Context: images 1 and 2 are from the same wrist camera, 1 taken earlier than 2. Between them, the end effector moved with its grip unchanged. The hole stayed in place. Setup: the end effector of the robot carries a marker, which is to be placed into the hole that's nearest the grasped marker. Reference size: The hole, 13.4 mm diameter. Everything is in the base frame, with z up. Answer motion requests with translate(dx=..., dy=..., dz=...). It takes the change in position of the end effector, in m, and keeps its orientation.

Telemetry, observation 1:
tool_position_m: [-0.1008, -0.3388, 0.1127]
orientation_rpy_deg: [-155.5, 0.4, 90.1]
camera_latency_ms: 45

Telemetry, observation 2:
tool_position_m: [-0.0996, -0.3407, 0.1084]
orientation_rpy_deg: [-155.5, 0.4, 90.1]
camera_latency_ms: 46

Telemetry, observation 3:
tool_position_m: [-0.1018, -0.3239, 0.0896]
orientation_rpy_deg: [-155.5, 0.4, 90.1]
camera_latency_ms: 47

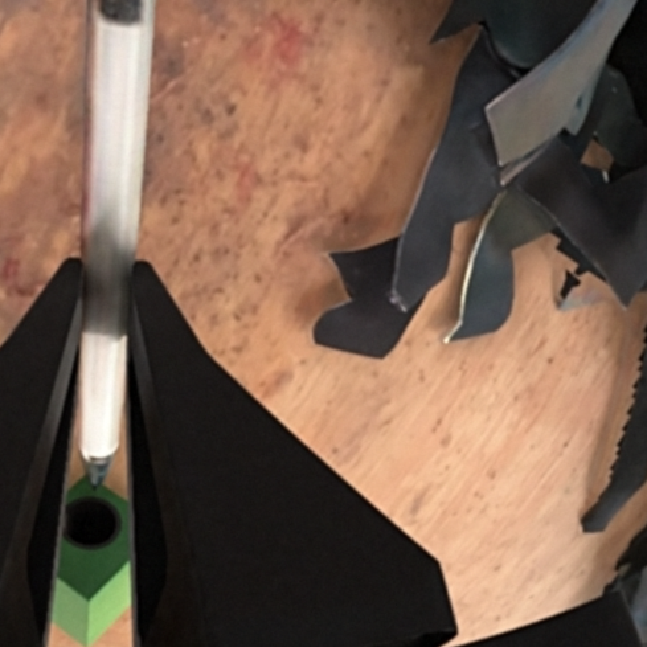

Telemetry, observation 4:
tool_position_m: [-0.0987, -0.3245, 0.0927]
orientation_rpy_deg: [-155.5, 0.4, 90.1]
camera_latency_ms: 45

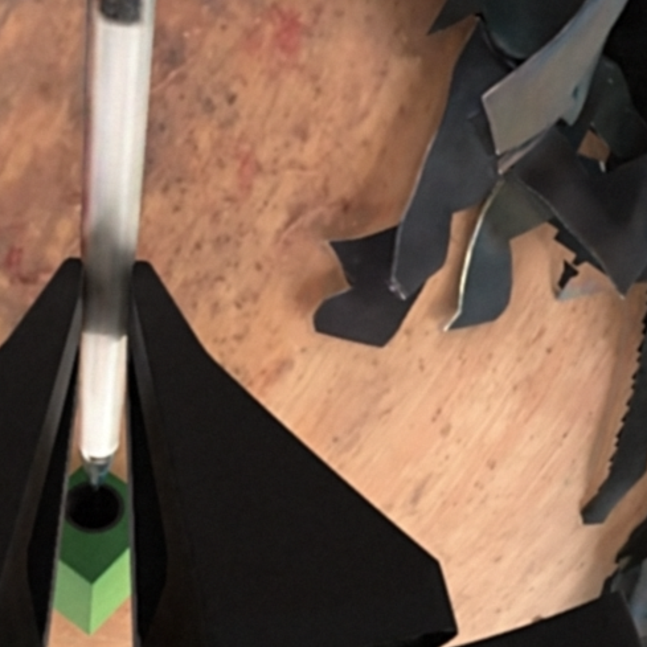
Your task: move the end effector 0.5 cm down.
translate(dx=0.0000, dy=0.0000, dz=-0.0050)

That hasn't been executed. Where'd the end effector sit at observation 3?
[-0.1018, -0.3239, 0.0896]
